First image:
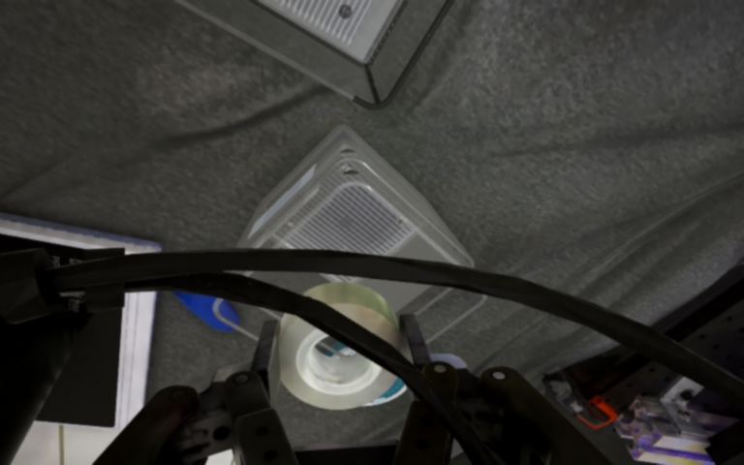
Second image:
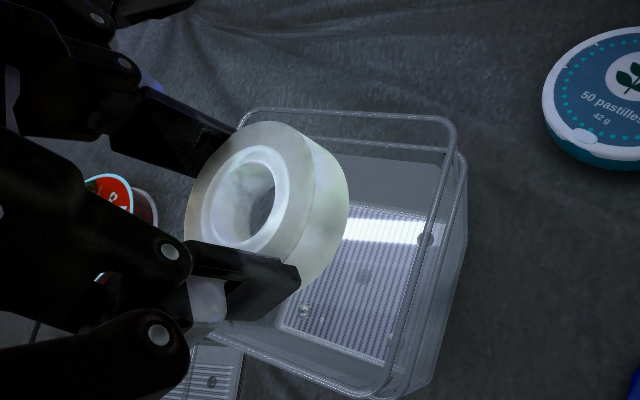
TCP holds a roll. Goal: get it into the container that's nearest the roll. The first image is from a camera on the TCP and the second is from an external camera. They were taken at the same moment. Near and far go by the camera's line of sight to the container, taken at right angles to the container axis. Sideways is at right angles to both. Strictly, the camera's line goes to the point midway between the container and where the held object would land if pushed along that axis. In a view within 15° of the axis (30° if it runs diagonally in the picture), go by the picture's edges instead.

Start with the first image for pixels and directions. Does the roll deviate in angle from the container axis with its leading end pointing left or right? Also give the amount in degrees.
0°
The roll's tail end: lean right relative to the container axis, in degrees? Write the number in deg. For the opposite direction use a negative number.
0
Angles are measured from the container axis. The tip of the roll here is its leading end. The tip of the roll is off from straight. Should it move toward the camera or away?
toward
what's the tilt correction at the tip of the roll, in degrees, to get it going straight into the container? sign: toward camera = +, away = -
+12°
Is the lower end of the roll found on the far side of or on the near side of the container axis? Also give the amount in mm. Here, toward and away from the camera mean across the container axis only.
0.4 mm to the far side
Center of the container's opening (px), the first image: (354, 304)
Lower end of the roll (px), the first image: (339, 334)
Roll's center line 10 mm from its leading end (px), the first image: (340, 347)
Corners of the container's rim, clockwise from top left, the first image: (210, 312), (354, 179), (490, 296), (354, 392)
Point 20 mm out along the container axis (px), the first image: (357, 334)
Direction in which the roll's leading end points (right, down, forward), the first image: [-0.09, -0.38, 0.92]
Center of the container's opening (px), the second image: (297, 221)
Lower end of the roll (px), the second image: (281, 217)
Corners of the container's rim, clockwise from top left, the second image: (248, 108), (455, 120), (374, 399), (157, 310)
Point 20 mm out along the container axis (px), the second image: (270, 199)
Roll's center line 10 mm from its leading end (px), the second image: (261, 208)
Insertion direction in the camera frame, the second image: [0.42, 0.42, 0.81]
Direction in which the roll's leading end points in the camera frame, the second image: [0.58, 0.29, 0.76]
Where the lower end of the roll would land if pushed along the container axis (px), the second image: (305, 236)
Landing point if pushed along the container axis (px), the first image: (338, 306)
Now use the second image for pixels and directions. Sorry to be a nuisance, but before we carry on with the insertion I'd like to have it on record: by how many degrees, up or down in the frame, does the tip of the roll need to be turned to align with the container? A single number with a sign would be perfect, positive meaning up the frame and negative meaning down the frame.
-11°
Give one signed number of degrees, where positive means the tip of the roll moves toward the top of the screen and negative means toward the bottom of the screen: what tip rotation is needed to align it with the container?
-11
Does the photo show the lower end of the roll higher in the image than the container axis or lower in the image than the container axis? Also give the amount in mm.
2.3 mm lower
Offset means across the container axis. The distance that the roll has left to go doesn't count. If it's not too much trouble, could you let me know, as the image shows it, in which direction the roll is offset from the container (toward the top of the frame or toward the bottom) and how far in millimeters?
Toward the bottom of the frame, 2.3 mm
